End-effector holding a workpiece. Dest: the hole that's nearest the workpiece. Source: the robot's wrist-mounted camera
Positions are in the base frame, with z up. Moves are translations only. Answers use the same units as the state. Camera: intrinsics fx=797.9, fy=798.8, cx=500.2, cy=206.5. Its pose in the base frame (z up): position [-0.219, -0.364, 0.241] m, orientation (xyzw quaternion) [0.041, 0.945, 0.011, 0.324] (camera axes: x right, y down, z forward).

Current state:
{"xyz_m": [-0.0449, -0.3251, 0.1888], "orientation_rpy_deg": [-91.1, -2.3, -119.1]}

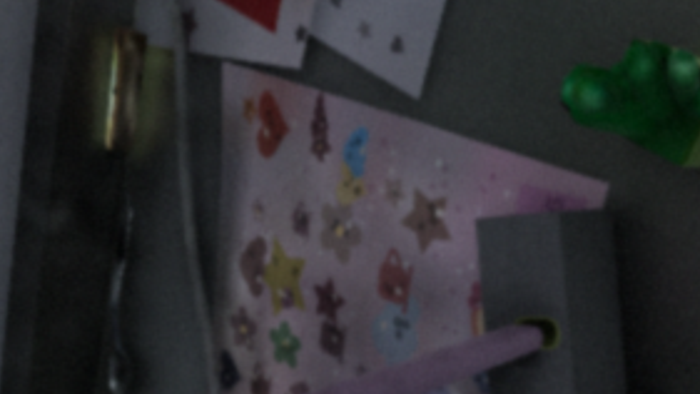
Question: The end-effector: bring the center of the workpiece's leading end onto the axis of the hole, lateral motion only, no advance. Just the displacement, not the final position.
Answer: [-0.0018, -0.0006, 0.0000]
